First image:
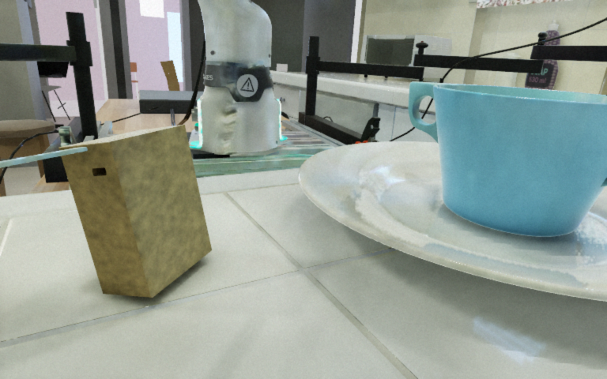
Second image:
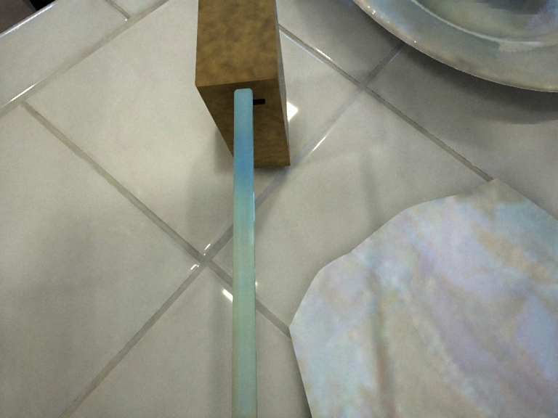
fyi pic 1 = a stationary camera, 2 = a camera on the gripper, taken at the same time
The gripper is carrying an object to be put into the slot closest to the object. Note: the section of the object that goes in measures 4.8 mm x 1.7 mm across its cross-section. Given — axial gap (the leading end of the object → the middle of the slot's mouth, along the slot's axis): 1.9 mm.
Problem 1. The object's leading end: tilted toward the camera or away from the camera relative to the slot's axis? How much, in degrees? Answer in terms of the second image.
1 degree away

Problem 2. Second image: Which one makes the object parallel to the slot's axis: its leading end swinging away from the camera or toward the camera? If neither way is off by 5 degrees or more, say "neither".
neither

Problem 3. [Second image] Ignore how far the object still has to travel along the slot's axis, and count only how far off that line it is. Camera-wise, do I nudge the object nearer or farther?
farther

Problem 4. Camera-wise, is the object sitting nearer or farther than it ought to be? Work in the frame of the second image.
nearer
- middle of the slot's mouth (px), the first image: (99, 171)
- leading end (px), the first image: (82, 149)
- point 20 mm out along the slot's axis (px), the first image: (39, 190)
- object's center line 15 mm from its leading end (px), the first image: (36, 159)
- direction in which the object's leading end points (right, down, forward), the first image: [0.34, -0.28, 0.90]
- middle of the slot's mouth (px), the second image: (255, 102)
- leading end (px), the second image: (243, 90)
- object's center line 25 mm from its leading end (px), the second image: (243, 178)
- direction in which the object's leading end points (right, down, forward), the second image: [-0.04, -0.95, 0.31]
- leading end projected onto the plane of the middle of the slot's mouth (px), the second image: (243, 84)
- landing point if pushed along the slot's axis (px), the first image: (87, 147)
